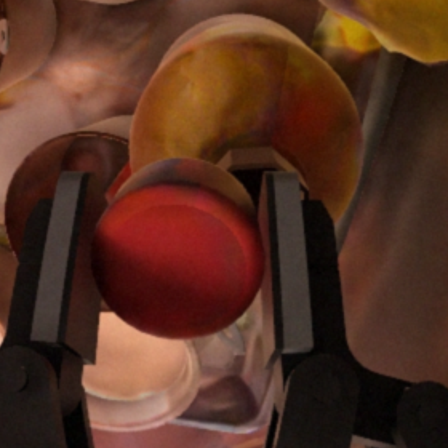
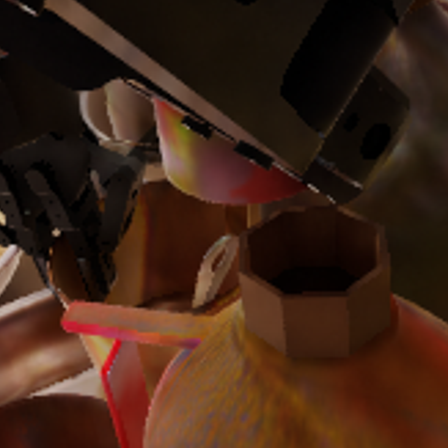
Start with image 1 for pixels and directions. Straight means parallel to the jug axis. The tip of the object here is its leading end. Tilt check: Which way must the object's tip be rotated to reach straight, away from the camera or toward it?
The tip must be rotated 2° toward the camera.

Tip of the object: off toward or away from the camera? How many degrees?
Away, 2°

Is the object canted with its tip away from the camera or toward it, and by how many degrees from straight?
Tip away from the camera, 2°

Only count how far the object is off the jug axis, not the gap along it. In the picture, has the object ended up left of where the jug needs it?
Yes

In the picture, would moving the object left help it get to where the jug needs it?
No

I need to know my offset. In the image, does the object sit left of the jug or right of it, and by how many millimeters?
Left of it, 18.4 mm

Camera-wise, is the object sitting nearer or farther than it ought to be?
nearer
